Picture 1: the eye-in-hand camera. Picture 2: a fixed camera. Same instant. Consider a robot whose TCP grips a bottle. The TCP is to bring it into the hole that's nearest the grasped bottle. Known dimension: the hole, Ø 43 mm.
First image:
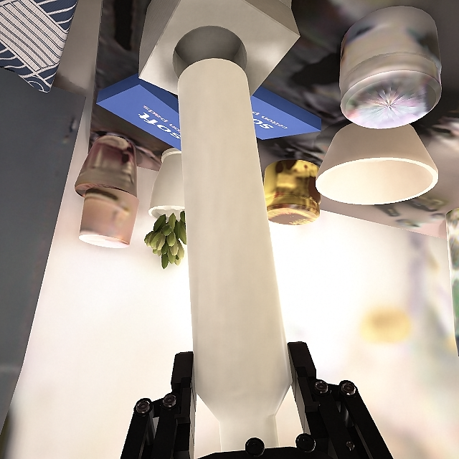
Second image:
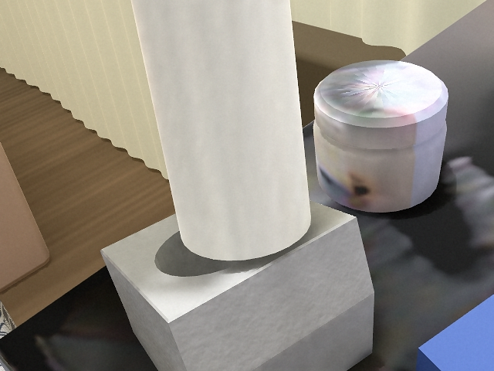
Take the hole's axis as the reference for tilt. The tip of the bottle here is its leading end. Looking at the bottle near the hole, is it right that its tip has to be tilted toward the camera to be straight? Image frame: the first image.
No
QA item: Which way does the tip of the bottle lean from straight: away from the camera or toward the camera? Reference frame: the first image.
The tip leans 9.2° toward the camera.
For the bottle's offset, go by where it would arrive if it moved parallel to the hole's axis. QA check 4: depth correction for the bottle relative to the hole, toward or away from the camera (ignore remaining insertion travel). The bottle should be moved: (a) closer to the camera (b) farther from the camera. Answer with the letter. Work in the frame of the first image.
a
